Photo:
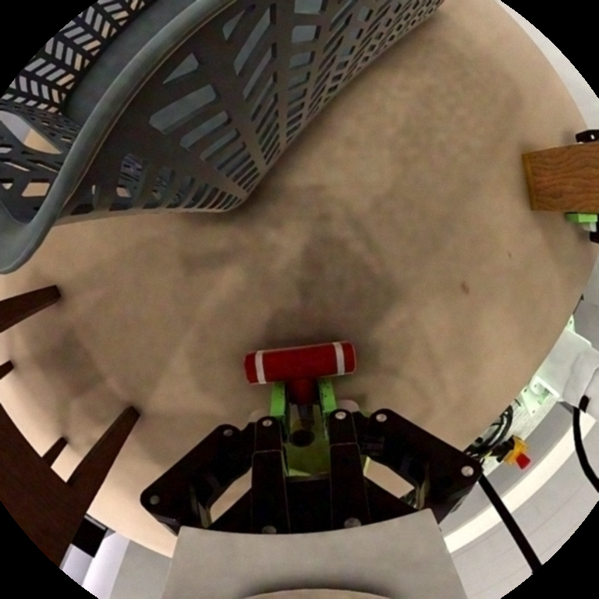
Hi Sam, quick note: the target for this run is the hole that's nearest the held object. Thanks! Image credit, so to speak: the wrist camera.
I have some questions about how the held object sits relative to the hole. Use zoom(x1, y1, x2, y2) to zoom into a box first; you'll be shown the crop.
zoom(260, 360, 360, 460)
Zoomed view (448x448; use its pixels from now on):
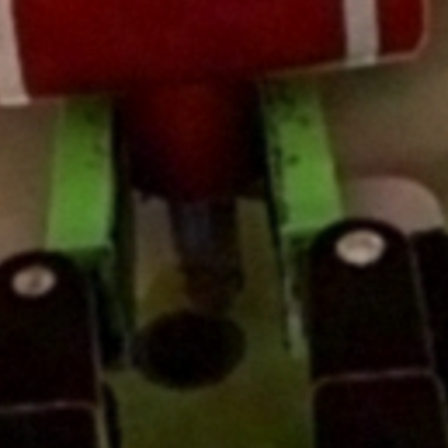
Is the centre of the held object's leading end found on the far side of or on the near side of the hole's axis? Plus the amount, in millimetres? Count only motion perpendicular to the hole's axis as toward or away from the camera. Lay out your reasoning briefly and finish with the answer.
Leading end at (214, 310), hole at (188, 348)
Gap along the axis ≈ 3.0 mm
Pushed straight in, it lands at (216, 323)
Its miss has a component of 20.7 px to the far side
Scale that way ≈ 4.78 px/mm
Offset = 20.7 / 4.78 = 4.3 mm
So: Far side, 4.3 mm
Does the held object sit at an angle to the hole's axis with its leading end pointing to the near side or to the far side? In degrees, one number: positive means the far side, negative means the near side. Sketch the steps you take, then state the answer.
Leading end at (214, 310)
30 mm back along its center line: (192, 128)
If it were straight, that would be at (194, 154)
The difference has a component of 31.0 px to the far side
At about 4.38 px/mm, that's 31.0 / 4.38 = 7.1 mm
Its tail end leans asin(7.1 / 30) = 14° that way, so its leading end points to the near side
So: -14
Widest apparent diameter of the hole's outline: 93 px
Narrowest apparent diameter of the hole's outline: 65 px
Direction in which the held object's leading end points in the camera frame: [0.11, 0.99, 0.04]
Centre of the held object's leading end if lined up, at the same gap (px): (186, 334)
